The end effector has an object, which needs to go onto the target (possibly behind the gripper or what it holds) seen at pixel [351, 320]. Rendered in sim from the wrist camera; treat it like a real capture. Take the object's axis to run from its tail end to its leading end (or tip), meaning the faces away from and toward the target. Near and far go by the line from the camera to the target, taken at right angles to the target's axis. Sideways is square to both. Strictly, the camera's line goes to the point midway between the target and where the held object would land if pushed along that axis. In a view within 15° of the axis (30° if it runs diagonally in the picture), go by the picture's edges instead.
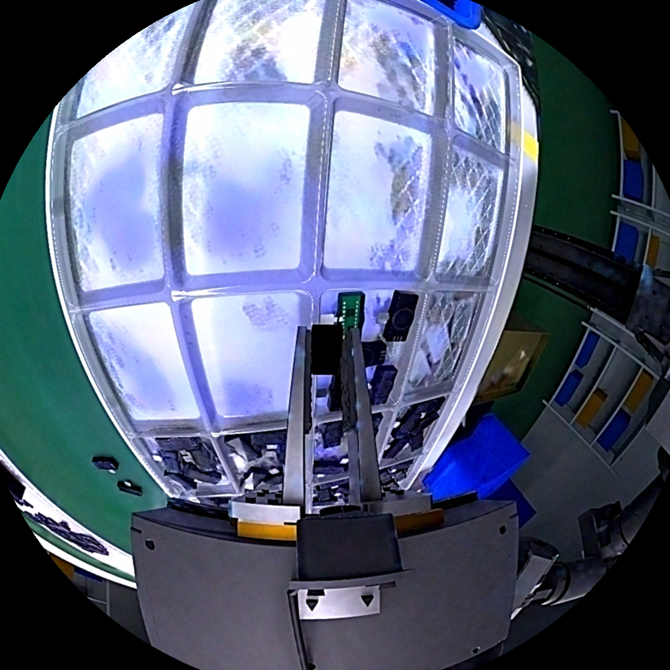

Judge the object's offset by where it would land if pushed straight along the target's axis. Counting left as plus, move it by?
-20.2 mm
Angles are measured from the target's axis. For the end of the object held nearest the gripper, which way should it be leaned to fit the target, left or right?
right
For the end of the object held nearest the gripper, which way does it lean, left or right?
left
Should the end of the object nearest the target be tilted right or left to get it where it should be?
left
